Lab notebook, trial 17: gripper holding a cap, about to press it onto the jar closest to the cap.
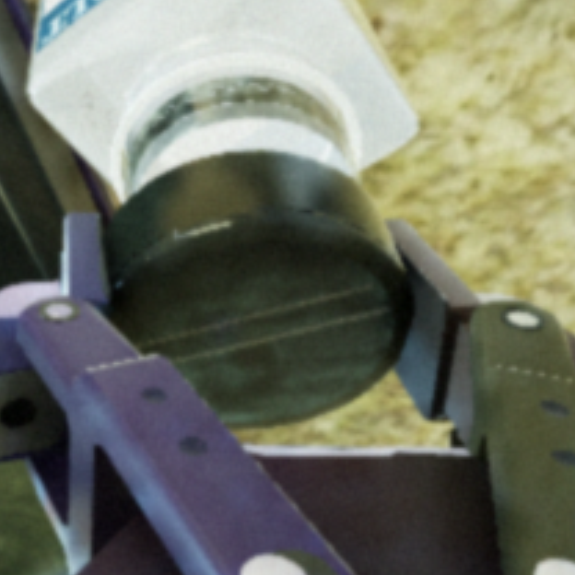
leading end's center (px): [239, 261]
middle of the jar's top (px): [243, 208]
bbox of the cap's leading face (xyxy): [97, 147, 385, 354]
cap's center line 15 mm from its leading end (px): [251, 320]
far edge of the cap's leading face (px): [257, 352]
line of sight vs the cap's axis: 45°
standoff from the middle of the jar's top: 18 mm
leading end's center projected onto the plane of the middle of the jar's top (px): [228, 202]
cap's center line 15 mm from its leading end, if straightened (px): [250, 320]
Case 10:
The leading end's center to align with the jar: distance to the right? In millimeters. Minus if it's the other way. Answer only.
3
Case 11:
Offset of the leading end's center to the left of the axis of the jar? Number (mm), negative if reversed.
3
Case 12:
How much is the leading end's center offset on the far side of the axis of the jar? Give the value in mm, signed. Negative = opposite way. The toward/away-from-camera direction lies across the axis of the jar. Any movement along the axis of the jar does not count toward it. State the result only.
-2
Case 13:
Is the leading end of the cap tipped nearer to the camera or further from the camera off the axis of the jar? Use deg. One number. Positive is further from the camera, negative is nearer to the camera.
-1
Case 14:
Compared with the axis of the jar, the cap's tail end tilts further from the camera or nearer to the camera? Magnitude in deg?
further, 1°
